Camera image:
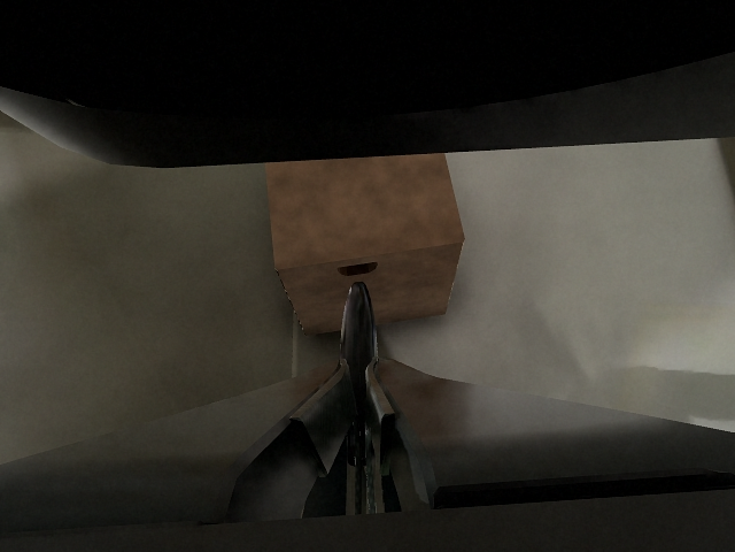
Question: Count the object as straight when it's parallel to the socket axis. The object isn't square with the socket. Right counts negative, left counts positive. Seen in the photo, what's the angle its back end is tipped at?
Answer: 7°

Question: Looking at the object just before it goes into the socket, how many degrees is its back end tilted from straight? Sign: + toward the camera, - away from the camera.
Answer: +15°

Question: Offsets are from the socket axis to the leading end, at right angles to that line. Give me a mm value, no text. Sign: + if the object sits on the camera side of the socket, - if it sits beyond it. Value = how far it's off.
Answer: -3

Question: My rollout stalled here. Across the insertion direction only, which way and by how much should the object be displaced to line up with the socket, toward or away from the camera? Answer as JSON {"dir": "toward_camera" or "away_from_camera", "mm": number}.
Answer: {"dir": "toward_camera", "mm": 3}
